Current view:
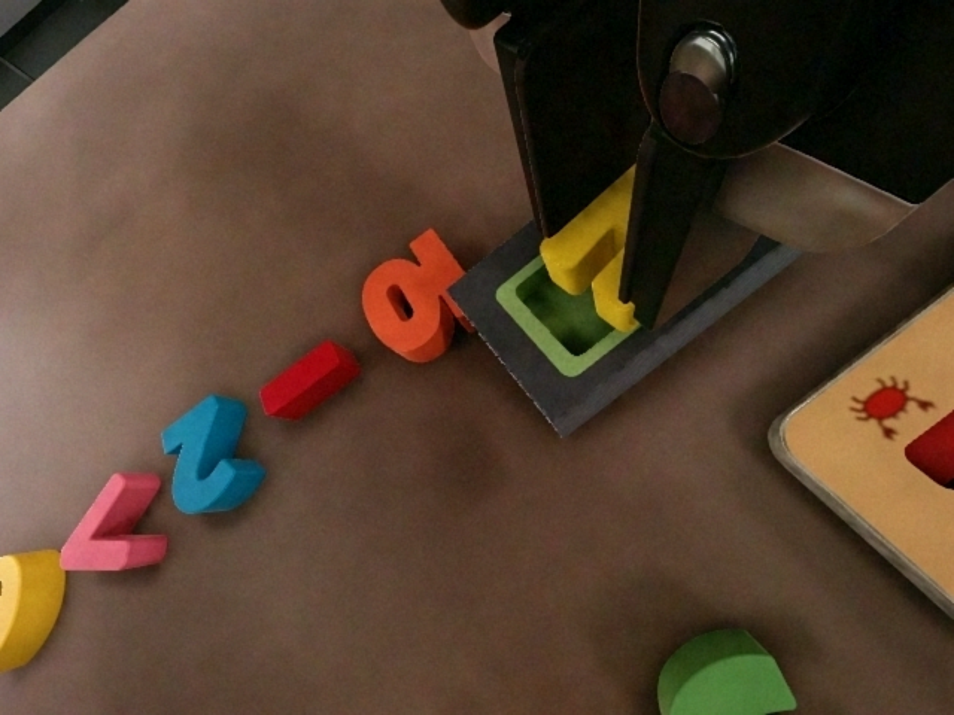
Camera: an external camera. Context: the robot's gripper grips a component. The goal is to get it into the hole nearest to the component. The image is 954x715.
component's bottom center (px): (638, 249)
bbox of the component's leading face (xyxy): [546, 169, 746, 337]
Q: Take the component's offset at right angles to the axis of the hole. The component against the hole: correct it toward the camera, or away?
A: toward the camera
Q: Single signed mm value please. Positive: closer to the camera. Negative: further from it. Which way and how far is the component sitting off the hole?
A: -4.8
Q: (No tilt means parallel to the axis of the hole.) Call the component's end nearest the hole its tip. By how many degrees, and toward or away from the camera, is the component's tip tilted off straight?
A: 4.3 degrees, away from the camera.
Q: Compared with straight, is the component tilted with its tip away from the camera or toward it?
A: It's tilted with its tip away from the camera.
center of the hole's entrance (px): (599, 277)
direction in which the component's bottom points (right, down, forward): [0.37, 0.25, 0.89]
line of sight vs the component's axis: 30.3°
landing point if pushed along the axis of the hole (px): (636, 259)
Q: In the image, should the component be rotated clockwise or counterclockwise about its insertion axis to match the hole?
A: clockwise
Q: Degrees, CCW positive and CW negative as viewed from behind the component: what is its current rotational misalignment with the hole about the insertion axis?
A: 6.4°
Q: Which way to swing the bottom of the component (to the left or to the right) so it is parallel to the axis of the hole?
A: left
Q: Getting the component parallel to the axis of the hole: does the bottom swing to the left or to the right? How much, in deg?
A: left, 3.9°
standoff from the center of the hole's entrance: 3.6 mm
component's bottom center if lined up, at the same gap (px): (599, 268)
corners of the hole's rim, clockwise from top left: (511, 290), (620, 202), (701, 261), (575, 359)
